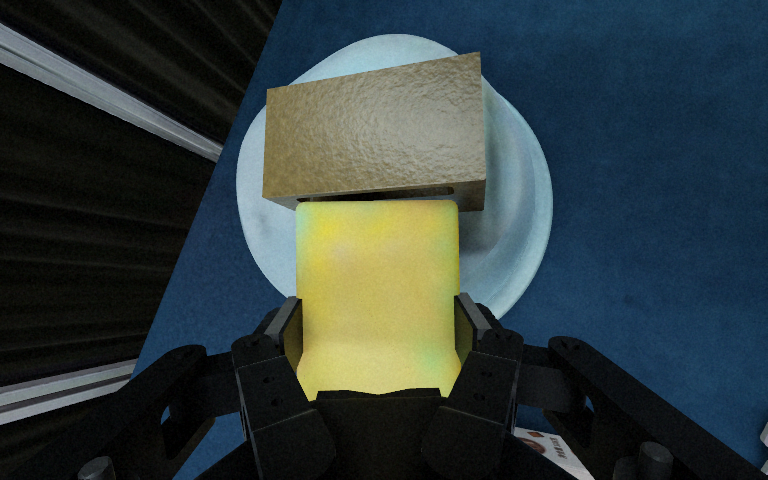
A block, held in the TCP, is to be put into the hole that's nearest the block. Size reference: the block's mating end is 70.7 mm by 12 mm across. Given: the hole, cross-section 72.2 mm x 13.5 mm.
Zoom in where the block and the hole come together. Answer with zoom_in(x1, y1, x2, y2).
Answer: zoom_in(260, 100, 620, 460)
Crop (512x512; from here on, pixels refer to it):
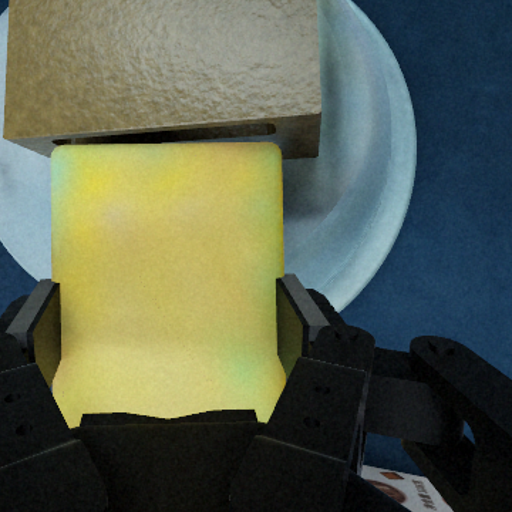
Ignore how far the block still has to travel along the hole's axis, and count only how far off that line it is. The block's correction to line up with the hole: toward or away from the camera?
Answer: Away
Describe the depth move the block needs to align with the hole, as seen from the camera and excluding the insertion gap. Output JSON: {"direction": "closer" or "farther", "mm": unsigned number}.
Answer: {"direction": "farther", "mm": 3}
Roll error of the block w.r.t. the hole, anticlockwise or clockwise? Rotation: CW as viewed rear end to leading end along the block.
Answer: clockwise
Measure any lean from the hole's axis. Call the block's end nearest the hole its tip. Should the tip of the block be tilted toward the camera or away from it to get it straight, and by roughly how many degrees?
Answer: Away from the camera, 8°
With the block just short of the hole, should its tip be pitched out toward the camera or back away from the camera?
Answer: Back away from the camera
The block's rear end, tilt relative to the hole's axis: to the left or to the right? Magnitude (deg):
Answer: 0 degrees
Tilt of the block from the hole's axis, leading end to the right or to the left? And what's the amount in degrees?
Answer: 0 degrees
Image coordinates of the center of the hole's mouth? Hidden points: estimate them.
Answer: (160, 137)
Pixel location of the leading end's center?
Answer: (166, 143)
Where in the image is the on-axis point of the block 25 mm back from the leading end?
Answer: (167, 224)
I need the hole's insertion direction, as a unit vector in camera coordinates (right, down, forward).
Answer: [-0.01, -0.99, 0.14]
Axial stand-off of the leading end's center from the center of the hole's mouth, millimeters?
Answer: 3 mm
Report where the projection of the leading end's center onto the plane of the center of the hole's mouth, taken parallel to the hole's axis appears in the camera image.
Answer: (166, 134)
